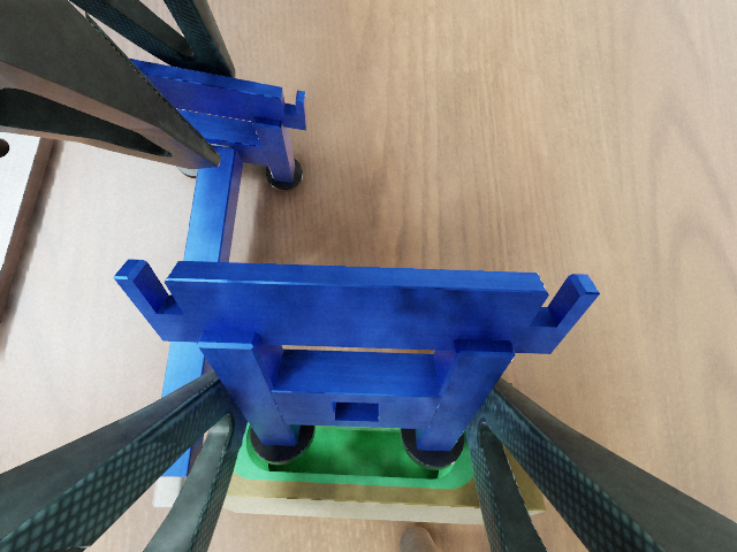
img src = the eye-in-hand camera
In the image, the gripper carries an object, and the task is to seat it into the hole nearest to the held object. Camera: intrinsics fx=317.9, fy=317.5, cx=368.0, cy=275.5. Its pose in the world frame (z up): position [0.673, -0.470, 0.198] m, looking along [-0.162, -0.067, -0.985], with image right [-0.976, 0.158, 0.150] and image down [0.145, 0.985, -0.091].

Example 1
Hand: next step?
Tilt the object's rear end 3 degrees towards the camera, pivoting on its leading end. Shift the object 1.8 mm left. Then slide it straight in.
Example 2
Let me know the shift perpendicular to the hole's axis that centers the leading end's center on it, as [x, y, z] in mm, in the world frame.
[1.7, -0.5, -0.4]
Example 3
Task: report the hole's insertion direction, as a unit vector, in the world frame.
[0.00, 0.60, -0.80]
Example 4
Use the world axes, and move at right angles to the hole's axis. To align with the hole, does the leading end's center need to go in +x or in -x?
+x
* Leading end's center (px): [357, 432]
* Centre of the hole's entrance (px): [352, 435]
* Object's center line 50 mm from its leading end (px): [357, 361]
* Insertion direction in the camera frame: [-0.02, 0.67, 0.75]
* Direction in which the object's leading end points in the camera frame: [-0.02, 0.70, 0.71]
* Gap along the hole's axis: 4.0 mm
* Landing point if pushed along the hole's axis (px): [357, 436]
